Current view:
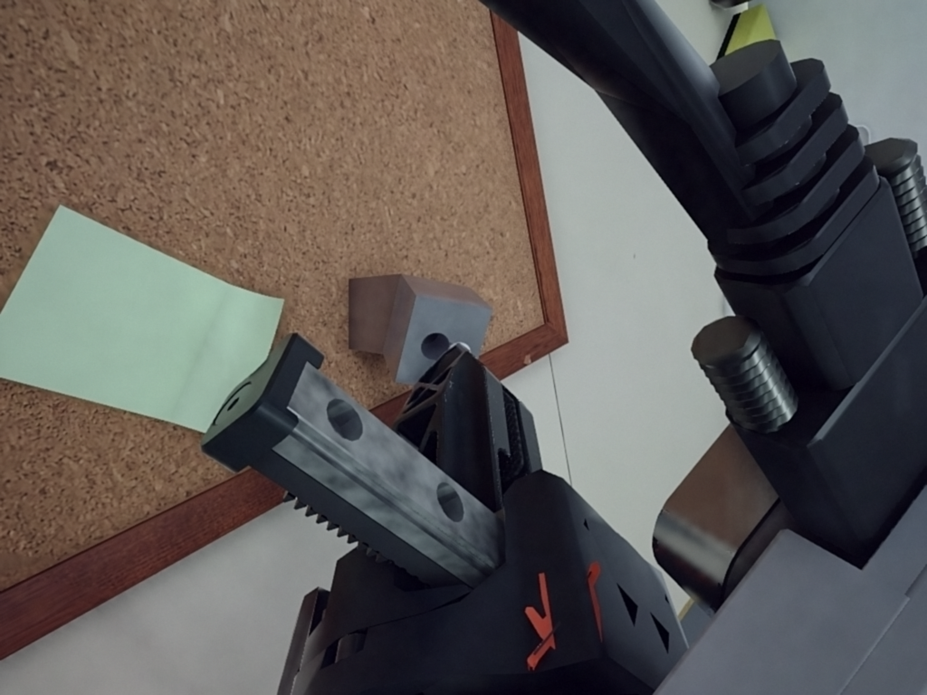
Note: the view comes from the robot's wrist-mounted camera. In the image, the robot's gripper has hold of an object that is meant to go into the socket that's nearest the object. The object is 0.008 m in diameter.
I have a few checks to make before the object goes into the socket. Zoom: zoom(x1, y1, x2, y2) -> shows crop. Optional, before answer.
zoom(390, 280, 500, 390)
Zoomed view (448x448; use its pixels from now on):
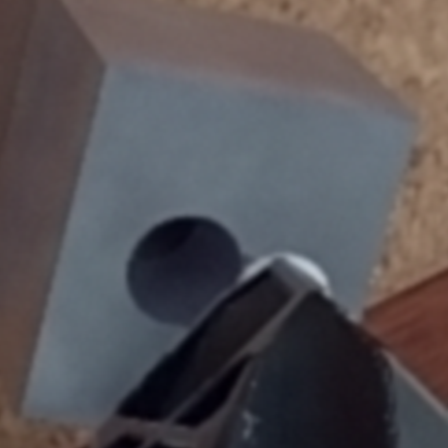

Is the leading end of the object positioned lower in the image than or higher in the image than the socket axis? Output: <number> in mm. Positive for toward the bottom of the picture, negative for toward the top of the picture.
-1.0

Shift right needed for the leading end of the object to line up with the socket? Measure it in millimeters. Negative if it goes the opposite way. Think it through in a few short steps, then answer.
Leading end at (243, 253), socket at (184, 270)
Gap along the axis ≈ 0.0 mm
Pushed straight in, it lands at (243, 253)
Its miss has a component of 59.1 px right
Scale that way ≈ 11.67 px/mm
Offset = 59.1 / 11.67 = 5.1 mm
Answer: -5.1
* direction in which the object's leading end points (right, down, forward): [-0.27, -0.34, 0.90]
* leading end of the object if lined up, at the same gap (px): (184, 271)
